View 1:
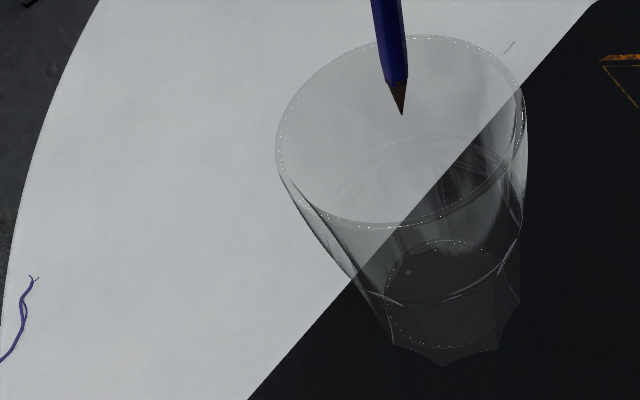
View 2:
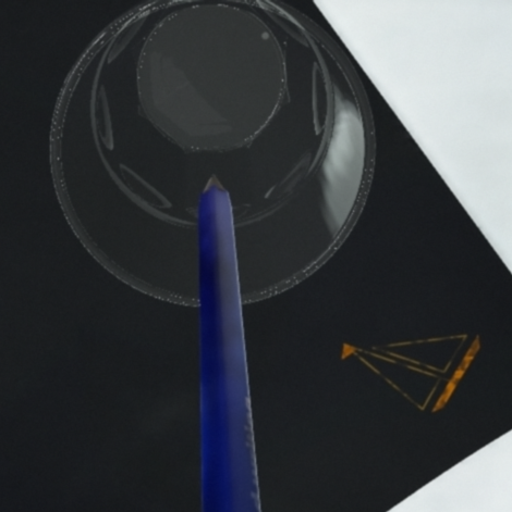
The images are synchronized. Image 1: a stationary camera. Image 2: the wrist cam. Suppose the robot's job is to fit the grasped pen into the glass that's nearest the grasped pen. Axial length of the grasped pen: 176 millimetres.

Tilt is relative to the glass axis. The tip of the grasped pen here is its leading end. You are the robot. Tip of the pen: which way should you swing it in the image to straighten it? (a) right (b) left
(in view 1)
a
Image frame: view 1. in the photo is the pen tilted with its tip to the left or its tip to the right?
left
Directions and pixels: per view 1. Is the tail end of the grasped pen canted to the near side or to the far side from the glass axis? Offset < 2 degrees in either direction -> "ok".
ok
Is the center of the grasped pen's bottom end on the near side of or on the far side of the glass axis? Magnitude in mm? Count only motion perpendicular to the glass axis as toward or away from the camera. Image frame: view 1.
Far side, 0.2 mm
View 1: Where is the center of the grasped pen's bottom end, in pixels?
[401, 114]
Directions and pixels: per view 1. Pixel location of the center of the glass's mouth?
[394, 122]
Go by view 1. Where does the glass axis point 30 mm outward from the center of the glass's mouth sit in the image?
[372, 50]
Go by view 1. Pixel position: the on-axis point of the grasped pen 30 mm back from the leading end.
[390, 38]
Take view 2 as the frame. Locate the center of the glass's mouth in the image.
[212, 161]
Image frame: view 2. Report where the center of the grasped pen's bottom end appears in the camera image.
[213, 174]
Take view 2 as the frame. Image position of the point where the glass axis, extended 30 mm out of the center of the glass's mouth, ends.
[212, 199]
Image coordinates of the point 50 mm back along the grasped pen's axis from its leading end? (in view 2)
[218, 272]
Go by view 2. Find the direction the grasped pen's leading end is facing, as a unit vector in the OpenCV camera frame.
[0.00, -0.51, 0.86]
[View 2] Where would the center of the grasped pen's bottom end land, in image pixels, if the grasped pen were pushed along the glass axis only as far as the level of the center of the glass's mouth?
[213, 172]
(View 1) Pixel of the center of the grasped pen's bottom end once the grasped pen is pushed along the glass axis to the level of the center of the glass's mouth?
[402, 118]
